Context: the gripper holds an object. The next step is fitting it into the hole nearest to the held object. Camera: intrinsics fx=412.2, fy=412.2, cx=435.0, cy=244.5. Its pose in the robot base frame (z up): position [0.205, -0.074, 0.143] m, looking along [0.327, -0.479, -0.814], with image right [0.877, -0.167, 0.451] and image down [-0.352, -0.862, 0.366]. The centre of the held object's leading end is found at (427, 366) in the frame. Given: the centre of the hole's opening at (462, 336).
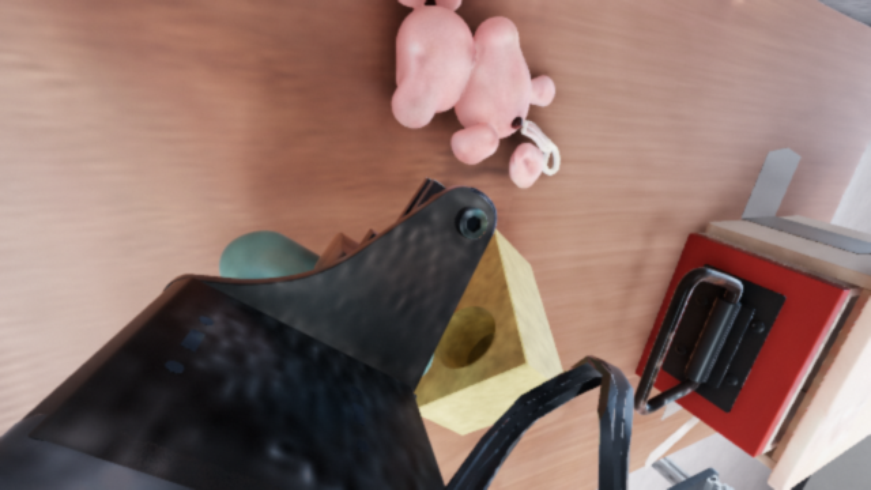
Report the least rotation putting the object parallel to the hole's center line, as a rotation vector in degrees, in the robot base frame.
[17, 11, -5]

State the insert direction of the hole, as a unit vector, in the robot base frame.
[0.54, -0.84, 0.00]

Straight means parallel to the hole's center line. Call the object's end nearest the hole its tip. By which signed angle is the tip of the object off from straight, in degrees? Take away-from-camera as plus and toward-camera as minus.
-21°

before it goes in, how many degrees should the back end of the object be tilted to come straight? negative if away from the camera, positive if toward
+21°

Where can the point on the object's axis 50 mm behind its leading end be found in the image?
(302, 290)

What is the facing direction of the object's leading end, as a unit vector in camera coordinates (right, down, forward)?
[0.79, 0.56, 0.26]

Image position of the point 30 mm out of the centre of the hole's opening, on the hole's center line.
(410, 299)

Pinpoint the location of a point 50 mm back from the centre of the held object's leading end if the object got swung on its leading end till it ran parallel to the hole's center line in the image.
(315, 301)

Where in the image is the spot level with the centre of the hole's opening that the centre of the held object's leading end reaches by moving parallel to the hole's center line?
(442, 375)
